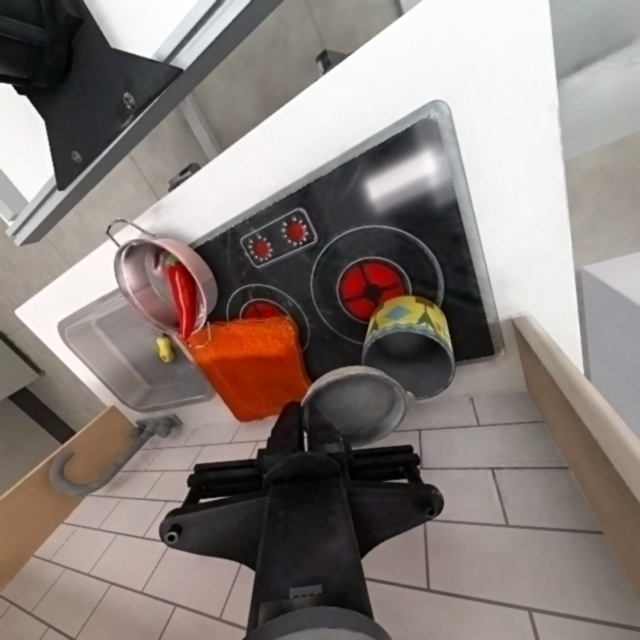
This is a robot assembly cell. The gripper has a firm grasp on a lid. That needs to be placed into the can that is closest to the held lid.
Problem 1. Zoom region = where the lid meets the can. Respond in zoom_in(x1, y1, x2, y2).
zoom_in(240, 180, 560, 500)
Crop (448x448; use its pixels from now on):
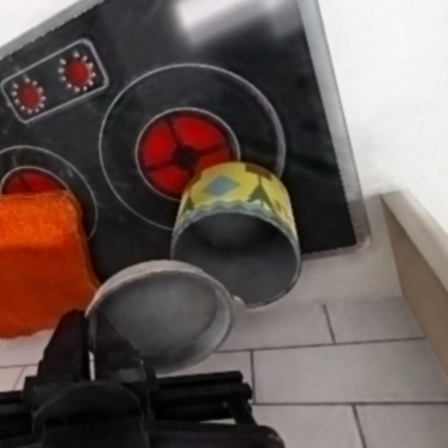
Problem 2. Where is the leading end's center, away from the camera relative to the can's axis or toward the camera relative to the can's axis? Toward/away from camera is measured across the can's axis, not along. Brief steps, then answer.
Leading end at (155, 310), can at (231, 262)
Gap along the axis ≈ 37.4 mm
Pushed straight in, it lands at (168, 257)
Its miss has a component of 5.3 px away from the camera
Scale that way ≈ 1.51 px/mm
Offset = 5.3 / 1.51 = 3.5 mm
=> Away
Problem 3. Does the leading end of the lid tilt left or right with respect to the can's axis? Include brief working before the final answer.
Leading end at (155, 310)
10 mm back along its center line: (159, 328)
If it were straight, that would be at (151, 328)
The difference has a component of 8.5 px right
At about 2.4 px/mm, that's 8.5 / 2.4 = 3.5 mm
Its tail end leans asin(3.5 / 10) = 20° that way, so its leading end points left
=> Left
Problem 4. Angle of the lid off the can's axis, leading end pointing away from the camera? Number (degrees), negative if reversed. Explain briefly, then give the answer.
Leading end at (155, 310)
10 mm back along its center line: (159, 328)
If it were straight, that would be at (151, 328)
The difference has a component of 0.1 px toward the camera
At about 1.6 px/mm, that's 0.1 / 1.6 = 0.1 mm
Its tail end leans asin(0.1 / 10) = 1° that way, so its leading end points away from the camera
=> 1
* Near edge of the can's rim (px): (241, 213)
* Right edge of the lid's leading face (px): (219, 306)
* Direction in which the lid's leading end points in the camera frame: [-0.08, -0.51, 0.86]
